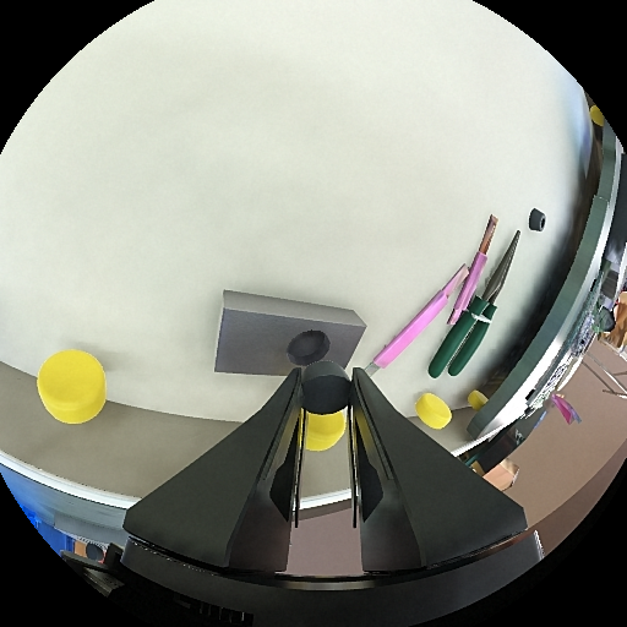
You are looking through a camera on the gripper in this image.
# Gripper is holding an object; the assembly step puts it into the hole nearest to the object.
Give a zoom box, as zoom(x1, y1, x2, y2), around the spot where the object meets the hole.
zoom(240, 280, 370, 410)
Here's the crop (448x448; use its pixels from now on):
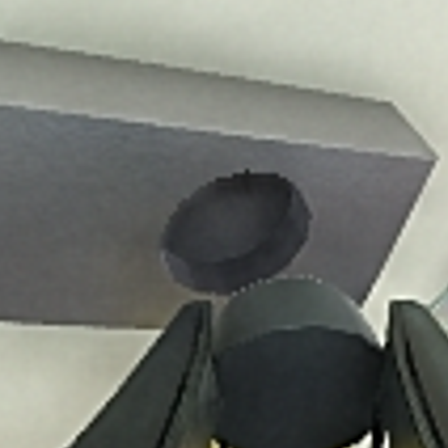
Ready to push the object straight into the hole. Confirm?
No. Swing the object's back end 11° to the right and 10° away from the viewer, pivoting on its leading end. Then push it straight in.
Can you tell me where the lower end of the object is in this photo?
(286, 331)
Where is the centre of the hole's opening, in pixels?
(237, 236)
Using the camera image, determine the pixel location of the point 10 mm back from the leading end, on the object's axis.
(295, 389)
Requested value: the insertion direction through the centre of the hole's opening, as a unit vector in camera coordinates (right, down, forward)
[-0.32, -0.51, 0.80]
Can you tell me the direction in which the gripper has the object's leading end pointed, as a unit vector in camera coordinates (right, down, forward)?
[-0.08, -0.45, 0.89]
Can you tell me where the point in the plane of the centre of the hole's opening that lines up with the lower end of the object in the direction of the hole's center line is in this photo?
(237, 234)
